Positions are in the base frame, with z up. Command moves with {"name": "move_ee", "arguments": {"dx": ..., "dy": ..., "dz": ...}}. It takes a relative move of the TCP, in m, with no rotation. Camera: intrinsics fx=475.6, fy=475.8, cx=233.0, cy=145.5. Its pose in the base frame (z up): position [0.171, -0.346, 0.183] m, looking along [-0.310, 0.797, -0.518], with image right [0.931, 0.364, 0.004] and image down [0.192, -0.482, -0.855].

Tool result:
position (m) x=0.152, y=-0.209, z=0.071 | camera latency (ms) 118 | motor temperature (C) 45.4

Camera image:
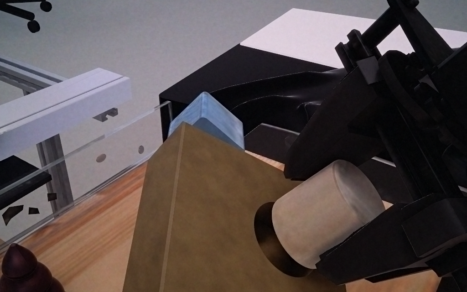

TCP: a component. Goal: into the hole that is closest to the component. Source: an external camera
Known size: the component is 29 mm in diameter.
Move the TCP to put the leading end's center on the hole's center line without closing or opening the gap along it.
{"name": "move_ee", "arguments": {"dx": -0.001, "dy": -0.002, "dz": 0.001}}

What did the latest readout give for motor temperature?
45.4 C
